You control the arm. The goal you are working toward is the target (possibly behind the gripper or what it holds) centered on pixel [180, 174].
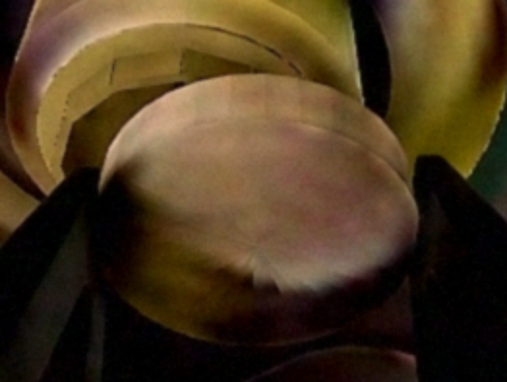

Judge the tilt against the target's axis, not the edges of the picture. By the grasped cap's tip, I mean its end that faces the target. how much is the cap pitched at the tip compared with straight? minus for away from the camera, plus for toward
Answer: -3°

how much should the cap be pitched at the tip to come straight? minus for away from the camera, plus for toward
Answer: +3°

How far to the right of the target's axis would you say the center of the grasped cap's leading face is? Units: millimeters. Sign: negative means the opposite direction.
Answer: 10

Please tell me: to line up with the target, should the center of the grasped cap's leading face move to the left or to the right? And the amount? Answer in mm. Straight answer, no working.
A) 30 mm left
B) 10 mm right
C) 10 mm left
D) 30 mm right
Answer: C
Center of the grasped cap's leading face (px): (256, 199)
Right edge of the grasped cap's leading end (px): (410, 204)
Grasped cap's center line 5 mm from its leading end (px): (256, 227)
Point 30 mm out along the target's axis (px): (164, 365)
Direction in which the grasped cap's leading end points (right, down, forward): [-0.02, -0.47, 0.88]
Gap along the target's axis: 4 mm
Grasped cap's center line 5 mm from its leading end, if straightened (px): (256, 228)
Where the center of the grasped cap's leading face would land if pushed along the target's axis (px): (256, 178)
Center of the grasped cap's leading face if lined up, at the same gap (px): (178, 196)
